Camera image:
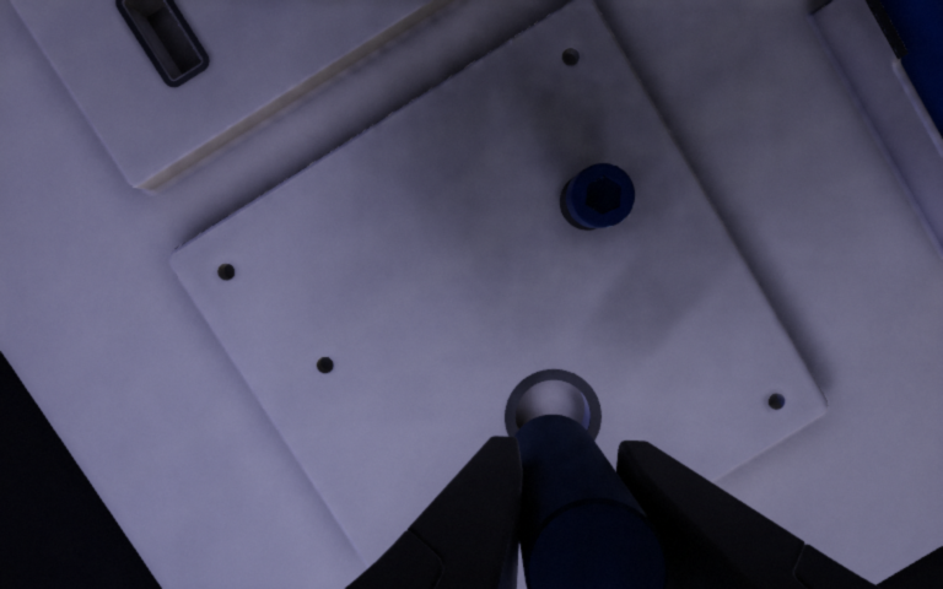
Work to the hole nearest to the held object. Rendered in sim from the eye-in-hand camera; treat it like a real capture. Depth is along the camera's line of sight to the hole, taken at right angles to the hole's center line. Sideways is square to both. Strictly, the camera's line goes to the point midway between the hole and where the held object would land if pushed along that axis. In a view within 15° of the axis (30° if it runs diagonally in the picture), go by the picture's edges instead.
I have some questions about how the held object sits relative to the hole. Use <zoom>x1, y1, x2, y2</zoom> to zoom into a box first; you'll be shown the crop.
<zoom>340, 239, 690, 589</zoom>
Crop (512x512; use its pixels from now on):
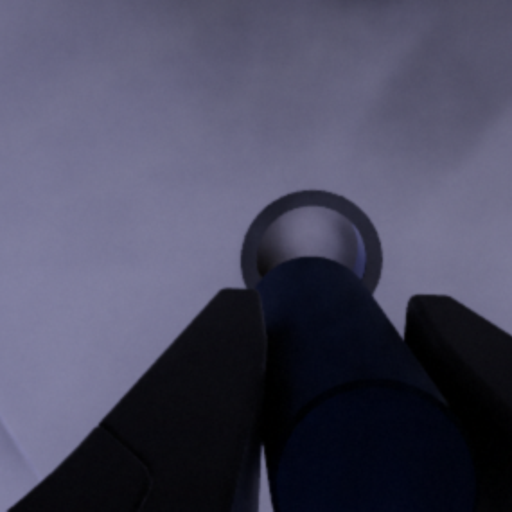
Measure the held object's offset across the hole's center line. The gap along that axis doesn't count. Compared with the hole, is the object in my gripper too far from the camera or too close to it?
It's too close to the camera.
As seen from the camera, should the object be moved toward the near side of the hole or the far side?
far
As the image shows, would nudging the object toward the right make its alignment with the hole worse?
No
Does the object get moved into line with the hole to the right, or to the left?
right
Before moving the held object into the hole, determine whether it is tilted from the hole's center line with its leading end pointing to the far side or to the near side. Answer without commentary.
Far side
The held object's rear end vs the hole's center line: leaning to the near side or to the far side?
Near side
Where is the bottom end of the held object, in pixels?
(310, 320)
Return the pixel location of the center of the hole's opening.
(311, 260)
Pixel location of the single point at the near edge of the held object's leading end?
(282, 261)
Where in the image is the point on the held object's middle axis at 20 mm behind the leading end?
(329, 369)
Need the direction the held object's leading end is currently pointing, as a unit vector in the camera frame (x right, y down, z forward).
[0.01, -0.02, 1.00]
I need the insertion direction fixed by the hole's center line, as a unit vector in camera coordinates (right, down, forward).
[-0.01, -0.07, 1.00]
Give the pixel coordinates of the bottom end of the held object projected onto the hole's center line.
(345, 325)
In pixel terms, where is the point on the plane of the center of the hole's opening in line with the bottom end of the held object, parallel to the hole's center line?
(283, 256)
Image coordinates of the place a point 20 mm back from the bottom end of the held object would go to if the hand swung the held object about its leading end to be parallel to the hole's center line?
(334, 379)
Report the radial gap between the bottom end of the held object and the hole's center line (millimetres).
4.4 mm
